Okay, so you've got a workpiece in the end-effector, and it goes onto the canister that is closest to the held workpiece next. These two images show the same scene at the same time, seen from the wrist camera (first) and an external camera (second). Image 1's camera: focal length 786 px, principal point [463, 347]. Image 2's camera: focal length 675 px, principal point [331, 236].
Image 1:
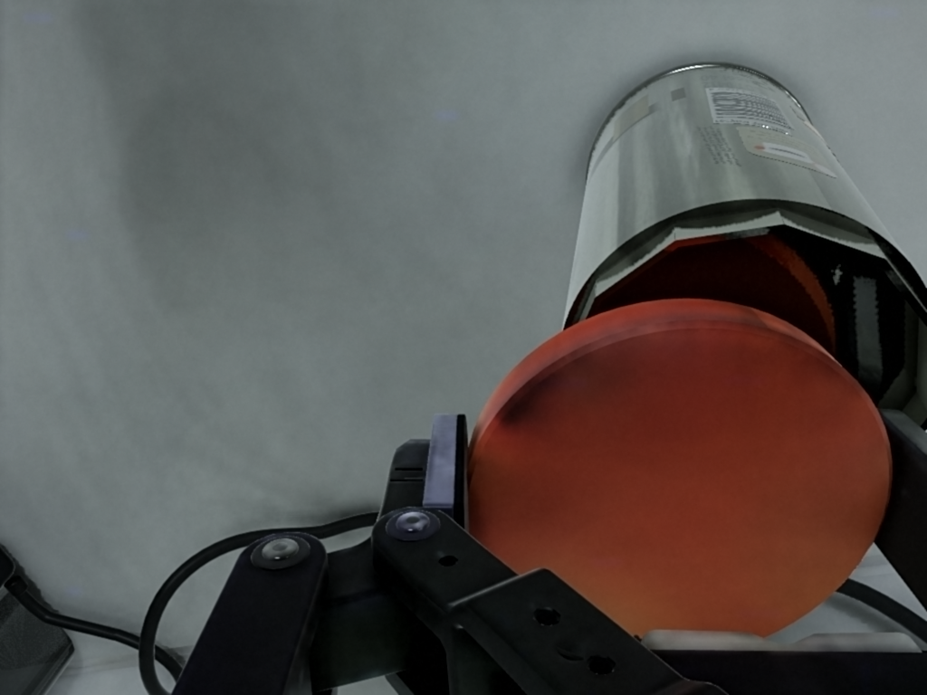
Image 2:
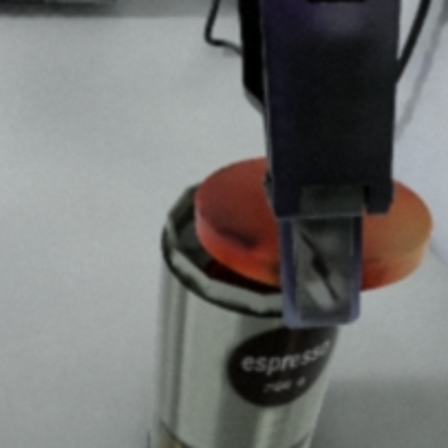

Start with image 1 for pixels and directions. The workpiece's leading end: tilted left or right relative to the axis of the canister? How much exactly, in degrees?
left, 11°
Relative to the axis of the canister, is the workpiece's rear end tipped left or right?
right
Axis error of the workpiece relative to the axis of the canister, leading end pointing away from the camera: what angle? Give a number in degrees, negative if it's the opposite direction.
+1
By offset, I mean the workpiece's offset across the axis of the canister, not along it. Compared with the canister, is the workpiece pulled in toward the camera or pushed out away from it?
Pushed out
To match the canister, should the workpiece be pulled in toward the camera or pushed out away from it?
Pulled in
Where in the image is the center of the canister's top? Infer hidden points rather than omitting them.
[743, 393]
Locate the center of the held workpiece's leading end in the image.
[662, 479]
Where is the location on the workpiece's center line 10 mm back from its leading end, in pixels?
[673, 512]
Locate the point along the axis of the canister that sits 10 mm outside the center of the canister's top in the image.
[749, 424]
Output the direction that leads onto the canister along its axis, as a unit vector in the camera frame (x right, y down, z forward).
[0.19, -0.50, 0.84]
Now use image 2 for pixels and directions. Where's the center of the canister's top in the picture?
[267, 226]
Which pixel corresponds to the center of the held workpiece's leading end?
[312, 229]
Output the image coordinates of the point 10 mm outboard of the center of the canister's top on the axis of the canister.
[271, 204]
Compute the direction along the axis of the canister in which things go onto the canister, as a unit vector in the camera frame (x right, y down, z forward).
[-0.20, 0.77, 0.61]
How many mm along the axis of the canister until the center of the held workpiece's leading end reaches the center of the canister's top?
12.2 mm
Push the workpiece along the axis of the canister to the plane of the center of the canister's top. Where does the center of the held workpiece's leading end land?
[306, 256]
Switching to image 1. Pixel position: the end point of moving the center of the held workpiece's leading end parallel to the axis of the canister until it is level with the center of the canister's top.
[660, 440]
